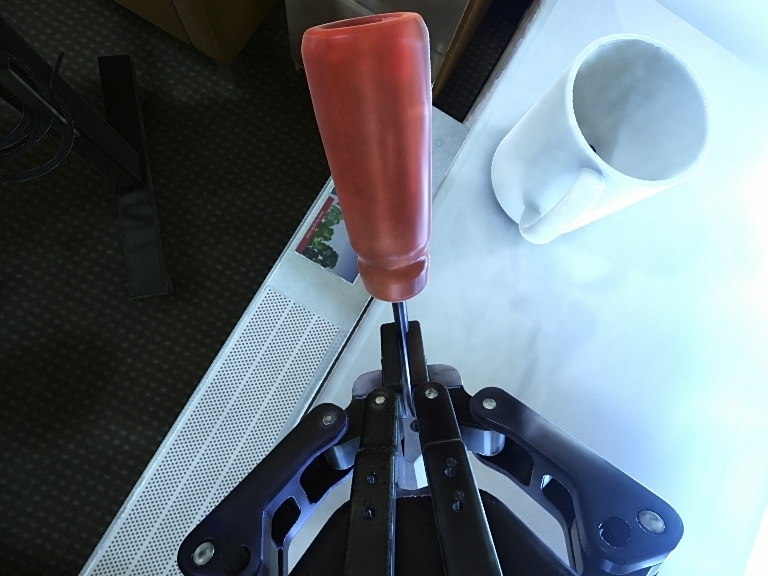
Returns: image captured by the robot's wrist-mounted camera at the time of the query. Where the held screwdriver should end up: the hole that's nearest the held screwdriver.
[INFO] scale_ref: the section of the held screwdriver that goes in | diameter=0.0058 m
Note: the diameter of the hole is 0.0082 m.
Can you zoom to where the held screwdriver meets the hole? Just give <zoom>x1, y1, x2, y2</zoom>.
<zoom>370, 370, 470, 470</zoom>
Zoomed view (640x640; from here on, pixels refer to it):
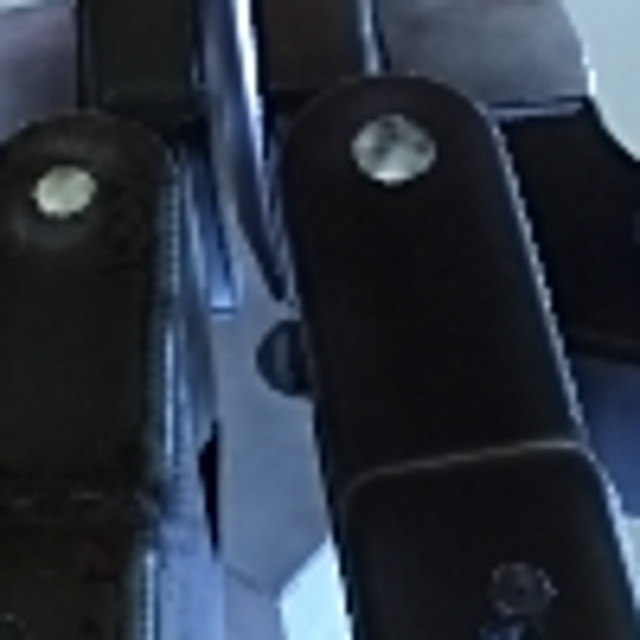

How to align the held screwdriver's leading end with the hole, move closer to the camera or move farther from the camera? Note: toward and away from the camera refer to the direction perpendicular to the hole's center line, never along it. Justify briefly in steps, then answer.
Leading end at (282, 291), hole at (317, 354)
Gap along the axis ≈ 5.1 mm
Pushed straight in, it lands at (290, 338)
Its miss has a component of 19.5 px farther from the camera
Scale that way ≈ 8.7 px/mm
Offset = 19.5 / 8.7 = 2.2 mm
So: Closer

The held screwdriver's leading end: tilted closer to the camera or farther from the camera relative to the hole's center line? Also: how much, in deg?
15° farther

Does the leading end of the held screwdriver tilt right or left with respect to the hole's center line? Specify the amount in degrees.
1° left
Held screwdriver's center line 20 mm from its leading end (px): (262, 146)
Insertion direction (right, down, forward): [0.16, 0.91, 0.39]
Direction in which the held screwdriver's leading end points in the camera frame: [0.13, 0.77, 0.62]
